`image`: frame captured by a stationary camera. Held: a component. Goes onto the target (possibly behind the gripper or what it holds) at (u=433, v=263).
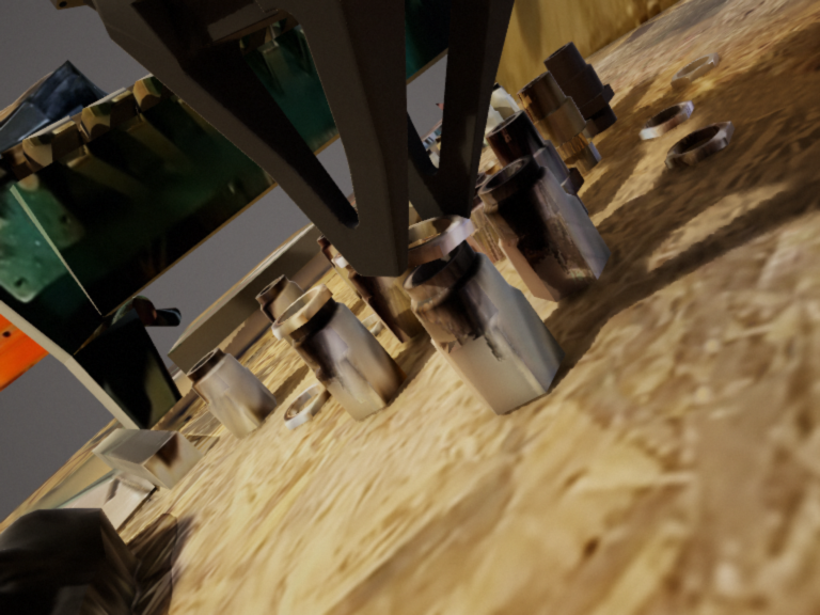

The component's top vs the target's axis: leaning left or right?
right
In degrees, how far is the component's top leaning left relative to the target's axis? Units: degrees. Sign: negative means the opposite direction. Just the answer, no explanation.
-14
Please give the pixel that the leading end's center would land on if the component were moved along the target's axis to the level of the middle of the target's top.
(434, 263)
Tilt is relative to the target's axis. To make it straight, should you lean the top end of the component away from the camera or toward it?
away
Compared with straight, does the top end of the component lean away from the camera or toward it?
toward
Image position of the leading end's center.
(422, 248)
